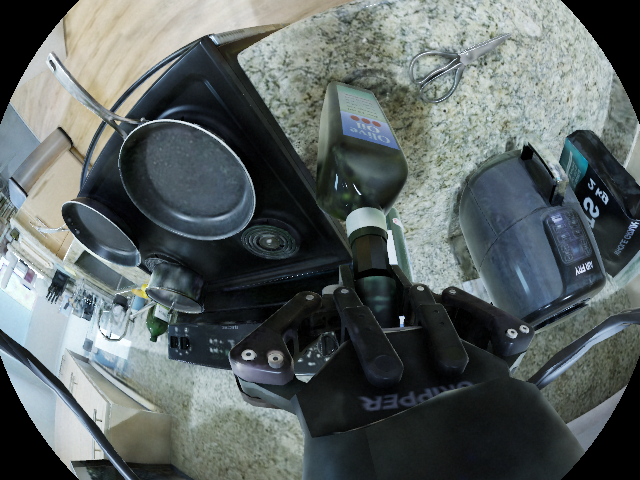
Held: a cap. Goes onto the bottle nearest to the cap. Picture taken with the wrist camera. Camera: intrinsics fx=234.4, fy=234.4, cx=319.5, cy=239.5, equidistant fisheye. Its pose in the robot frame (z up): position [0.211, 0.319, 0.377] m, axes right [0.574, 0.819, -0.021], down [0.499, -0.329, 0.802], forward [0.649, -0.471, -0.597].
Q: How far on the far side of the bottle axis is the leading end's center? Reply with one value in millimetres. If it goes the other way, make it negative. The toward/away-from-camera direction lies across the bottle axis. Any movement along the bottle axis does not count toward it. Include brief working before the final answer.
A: Leading end at (372, 285), bottle at (372, 277)
Gap along the axis ≈ 5.8 mm
Pushed straight on, it lands at (371, 277)
Its miss has a component of 0.2 px to the far side
Scale that way ≈ 0.67 px/mm
Offset = 0.2 / 0.67 = 0.3 mm
Answer: 0.3
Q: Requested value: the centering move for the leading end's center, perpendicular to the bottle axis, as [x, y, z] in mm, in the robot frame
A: [-0.1, 0.6, 0.0]
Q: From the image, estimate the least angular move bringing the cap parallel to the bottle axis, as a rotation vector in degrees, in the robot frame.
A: [-2, -4, 0]
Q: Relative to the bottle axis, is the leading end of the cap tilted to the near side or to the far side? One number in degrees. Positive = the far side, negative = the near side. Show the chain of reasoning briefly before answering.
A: Leading end at (372, 285)
20 mm back along its center line: (375, 314)
If it were straight, that would be at (375, 313)
The difference has a component of 0.7 px to the far side
At about 0.49 px/mm, that's 0.7 / 0.49 = 1.4 mm
Its tail end leans asin(1.4 / 20) = 4° that way, so its leading end points to the near side
Answer: -4
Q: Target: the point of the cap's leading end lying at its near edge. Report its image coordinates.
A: (371, 276)
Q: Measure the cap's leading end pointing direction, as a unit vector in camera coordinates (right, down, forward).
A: [0.01, -0.84, 0.54]
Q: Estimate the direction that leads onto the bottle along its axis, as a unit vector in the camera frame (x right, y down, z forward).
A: [0.02, -0.80, 0.60]
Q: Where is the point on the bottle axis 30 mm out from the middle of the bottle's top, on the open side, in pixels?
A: (376, 319)
